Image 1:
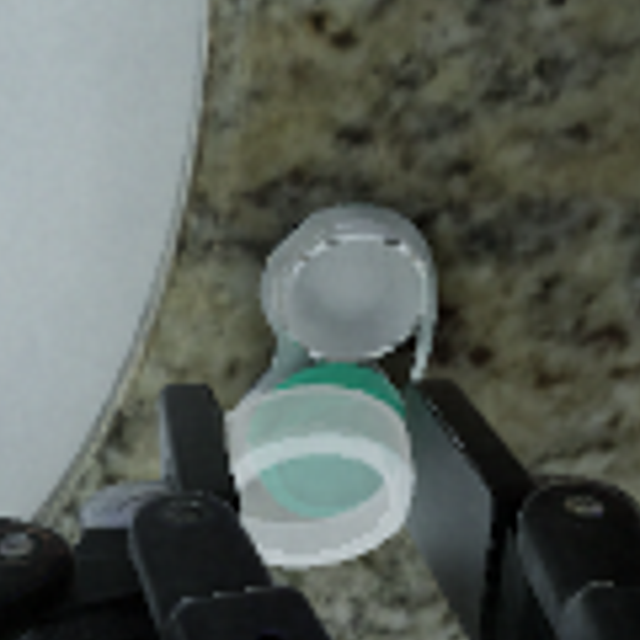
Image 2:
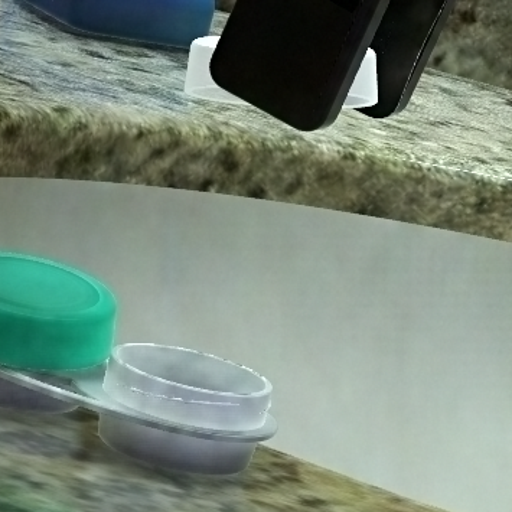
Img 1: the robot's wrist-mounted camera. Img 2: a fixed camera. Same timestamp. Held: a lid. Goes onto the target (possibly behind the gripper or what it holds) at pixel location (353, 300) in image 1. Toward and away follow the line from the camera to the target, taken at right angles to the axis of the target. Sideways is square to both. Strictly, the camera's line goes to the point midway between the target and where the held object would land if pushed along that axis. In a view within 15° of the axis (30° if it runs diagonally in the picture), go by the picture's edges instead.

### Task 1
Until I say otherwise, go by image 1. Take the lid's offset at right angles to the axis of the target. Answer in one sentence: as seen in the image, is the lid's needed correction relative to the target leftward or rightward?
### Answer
Its needed correction is rightward.
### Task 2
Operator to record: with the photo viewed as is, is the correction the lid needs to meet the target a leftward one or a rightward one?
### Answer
Rightward
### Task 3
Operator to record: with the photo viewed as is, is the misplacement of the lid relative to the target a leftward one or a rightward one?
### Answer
Leftward
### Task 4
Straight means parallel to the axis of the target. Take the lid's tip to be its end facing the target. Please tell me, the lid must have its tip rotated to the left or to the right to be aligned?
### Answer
To the left.
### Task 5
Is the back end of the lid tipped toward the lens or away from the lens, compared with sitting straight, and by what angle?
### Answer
Away from the lens, 10°
